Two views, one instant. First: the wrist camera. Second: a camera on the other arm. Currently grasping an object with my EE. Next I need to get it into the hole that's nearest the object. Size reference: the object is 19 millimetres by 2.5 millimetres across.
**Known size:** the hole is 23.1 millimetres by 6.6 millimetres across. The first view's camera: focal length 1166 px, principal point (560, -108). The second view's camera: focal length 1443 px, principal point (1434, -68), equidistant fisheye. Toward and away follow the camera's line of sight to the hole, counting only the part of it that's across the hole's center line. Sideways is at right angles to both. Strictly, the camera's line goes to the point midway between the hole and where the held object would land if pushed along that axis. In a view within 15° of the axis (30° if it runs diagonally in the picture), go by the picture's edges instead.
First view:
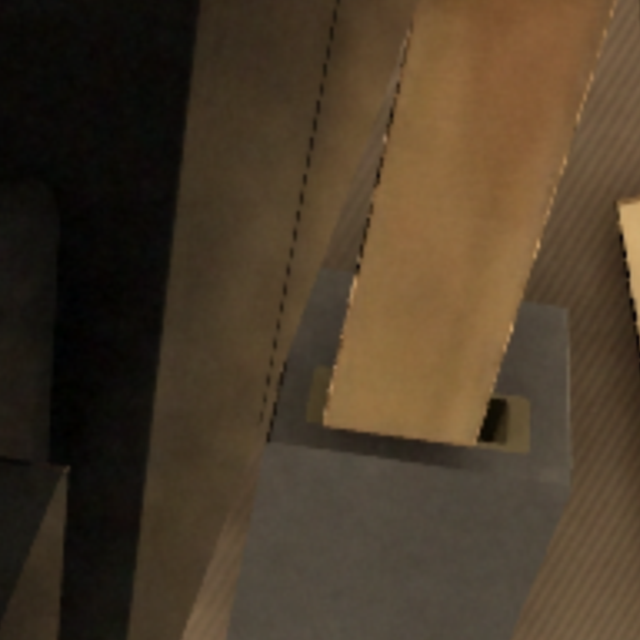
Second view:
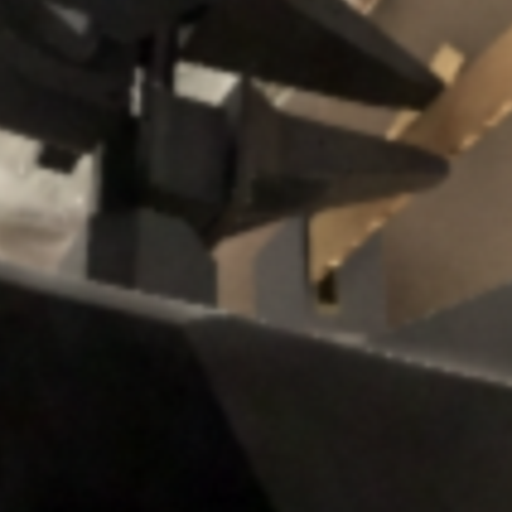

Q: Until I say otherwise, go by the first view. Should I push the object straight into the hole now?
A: Not yet. Move the object 1.9 mm to the right and 5.7 mm away from the viewer. Then push it straight in.
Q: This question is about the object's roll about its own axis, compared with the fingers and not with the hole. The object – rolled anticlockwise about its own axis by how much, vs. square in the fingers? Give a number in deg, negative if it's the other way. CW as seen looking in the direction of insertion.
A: +1
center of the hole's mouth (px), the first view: (421, 409)
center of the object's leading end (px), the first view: (400, 427)
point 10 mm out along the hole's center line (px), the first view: (436, 358)
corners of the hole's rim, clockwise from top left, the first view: (336, 374), (508, 400), (507, 445), (328, 419)
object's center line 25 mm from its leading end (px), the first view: (438, 286)
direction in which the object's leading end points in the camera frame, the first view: [-0.24, 0.85, 0.46]
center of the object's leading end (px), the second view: (313, 251)
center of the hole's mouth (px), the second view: (325, 266)
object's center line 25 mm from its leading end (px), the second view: (345, 220)
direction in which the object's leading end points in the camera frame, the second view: [-0.84, 0.48, 0.24]
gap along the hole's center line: 3.1 mm
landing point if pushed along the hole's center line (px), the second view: (310, 255)
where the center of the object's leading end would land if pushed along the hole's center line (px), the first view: (395, 443)
